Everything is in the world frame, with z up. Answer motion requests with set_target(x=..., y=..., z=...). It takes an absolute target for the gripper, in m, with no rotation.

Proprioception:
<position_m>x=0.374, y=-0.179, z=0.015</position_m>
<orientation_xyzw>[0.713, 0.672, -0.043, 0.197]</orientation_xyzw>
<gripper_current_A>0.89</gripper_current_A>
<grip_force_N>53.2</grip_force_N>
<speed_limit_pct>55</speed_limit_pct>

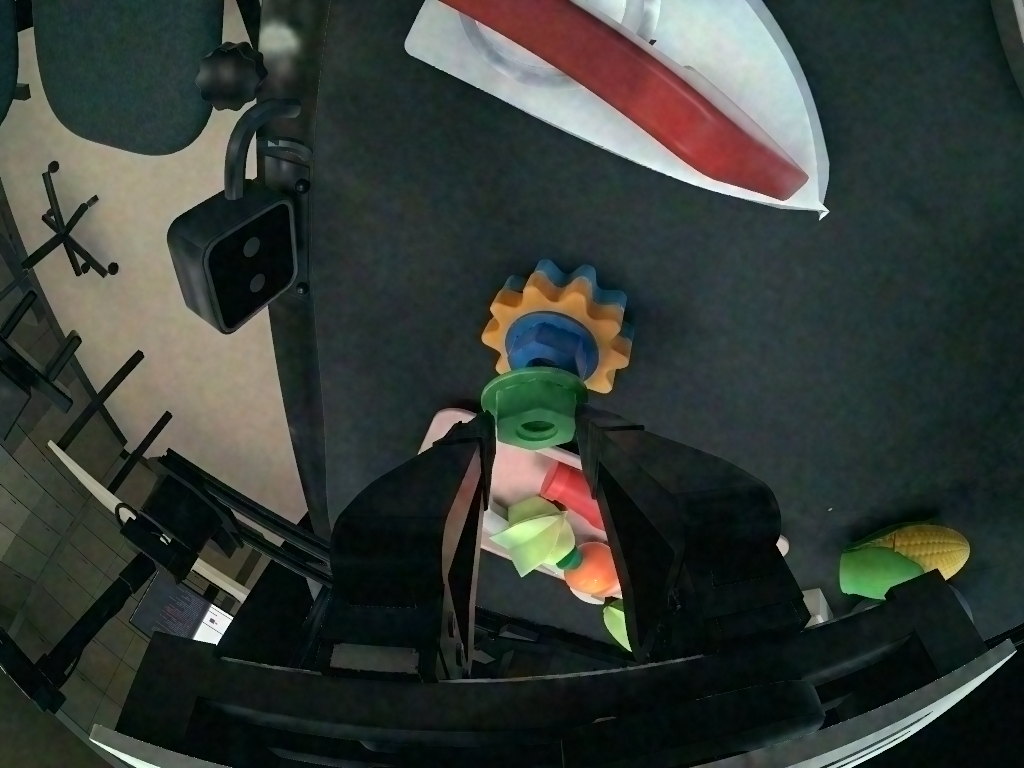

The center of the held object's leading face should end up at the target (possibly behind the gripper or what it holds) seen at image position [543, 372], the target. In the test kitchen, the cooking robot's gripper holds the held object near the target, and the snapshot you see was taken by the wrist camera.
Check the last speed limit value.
55%
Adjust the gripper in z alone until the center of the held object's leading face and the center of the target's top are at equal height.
set_target(x=0.374, y=-0.179, z=0.003)
